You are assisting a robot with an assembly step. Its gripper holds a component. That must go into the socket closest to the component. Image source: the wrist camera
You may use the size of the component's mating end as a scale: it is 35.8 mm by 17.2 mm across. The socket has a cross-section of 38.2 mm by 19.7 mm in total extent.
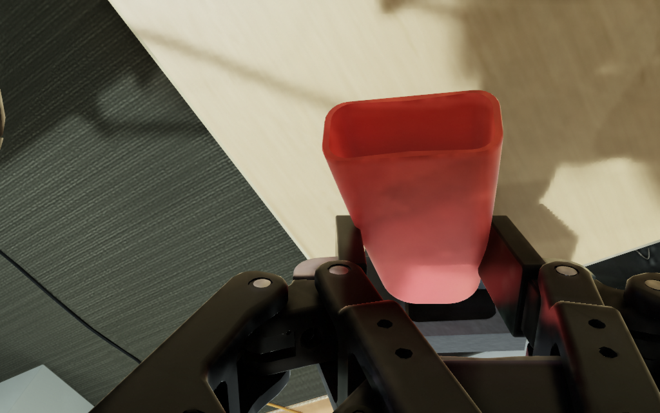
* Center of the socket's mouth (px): (449, 298)
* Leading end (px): (432, 287)
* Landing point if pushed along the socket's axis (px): (435, 300)
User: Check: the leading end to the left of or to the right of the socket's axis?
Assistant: Left
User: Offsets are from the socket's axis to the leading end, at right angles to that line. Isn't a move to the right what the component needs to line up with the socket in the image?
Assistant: Yes
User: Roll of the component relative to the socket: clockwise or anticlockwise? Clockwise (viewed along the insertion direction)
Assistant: Clockwise
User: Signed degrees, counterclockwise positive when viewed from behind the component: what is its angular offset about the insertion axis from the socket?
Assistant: -2
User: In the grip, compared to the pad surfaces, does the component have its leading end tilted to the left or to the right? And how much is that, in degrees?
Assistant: 13° right
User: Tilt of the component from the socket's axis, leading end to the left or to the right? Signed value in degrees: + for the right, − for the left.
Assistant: -1
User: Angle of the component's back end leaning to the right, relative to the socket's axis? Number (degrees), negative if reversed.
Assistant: 1
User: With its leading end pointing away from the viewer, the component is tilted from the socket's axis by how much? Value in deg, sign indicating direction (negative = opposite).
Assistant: 4
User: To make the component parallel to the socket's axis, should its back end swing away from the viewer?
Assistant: Yes
